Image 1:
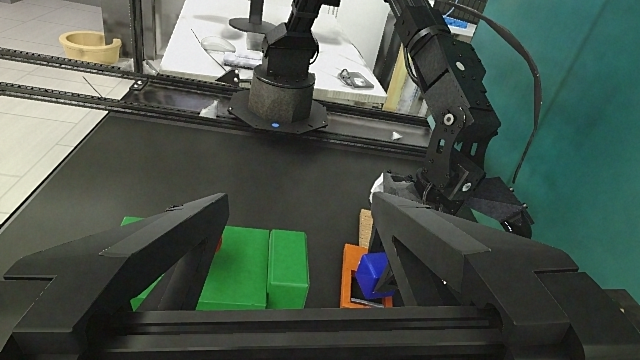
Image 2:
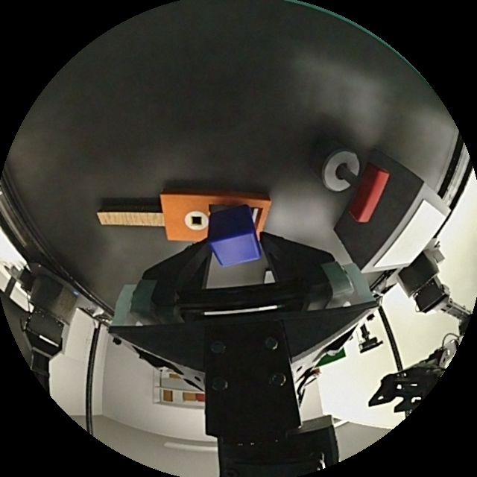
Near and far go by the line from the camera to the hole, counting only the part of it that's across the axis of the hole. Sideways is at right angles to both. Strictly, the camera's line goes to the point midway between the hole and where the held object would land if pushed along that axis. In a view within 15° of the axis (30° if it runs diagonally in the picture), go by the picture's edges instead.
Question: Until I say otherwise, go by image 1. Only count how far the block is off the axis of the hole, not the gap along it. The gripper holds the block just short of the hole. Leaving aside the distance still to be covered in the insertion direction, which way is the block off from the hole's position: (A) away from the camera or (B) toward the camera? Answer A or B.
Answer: A
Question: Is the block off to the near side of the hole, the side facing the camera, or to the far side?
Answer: far
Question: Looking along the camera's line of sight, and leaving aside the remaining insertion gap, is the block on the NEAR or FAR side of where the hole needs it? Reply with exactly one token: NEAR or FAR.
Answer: FAR
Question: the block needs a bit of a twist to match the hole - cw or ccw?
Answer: cw
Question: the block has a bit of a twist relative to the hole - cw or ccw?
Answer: ccw
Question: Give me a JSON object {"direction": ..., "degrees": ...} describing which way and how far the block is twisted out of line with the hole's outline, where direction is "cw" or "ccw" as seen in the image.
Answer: {"direction": "ccw", "degrees": 22}
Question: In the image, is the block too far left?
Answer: No
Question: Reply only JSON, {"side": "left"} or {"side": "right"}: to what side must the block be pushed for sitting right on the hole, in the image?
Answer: {"side": "left"}
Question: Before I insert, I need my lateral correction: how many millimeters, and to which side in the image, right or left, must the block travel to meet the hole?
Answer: 4.9 mm, left
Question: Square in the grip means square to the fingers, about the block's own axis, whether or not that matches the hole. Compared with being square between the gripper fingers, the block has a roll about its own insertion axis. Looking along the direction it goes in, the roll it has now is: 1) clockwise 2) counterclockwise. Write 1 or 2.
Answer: 2
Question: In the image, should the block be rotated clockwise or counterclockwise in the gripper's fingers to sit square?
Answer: clockwise
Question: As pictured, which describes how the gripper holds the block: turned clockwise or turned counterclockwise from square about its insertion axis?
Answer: It's held turned counterclockwise from square.
